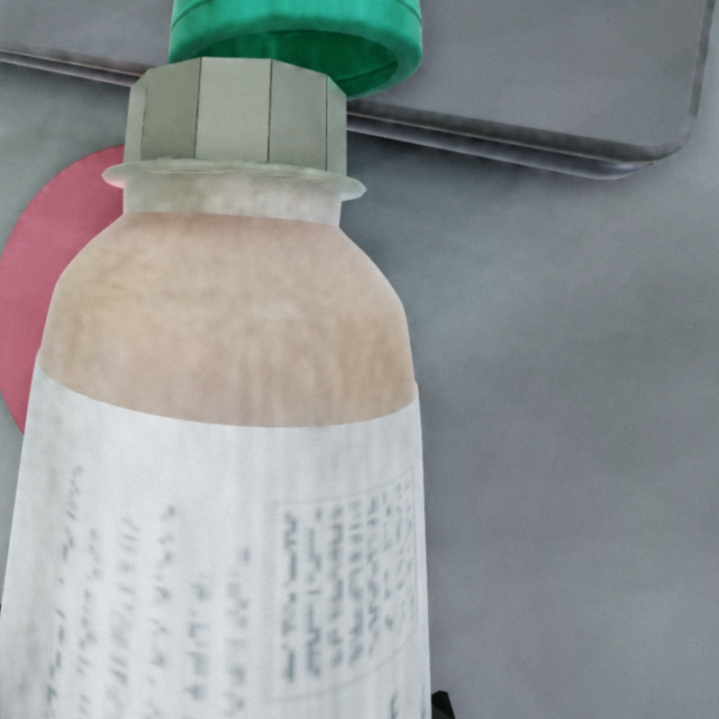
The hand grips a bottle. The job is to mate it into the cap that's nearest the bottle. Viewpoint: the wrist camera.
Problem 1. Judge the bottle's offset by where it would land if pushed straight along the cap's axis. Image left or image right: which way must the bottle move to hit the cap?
Image right

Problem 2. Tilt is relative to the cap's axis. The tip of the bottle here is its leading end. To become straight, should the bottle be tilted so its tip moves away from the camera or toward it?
It should be tilted so its tip moves toward the camera.

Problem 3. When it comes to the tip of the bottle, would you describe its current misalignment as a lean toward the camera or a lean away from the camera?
Away
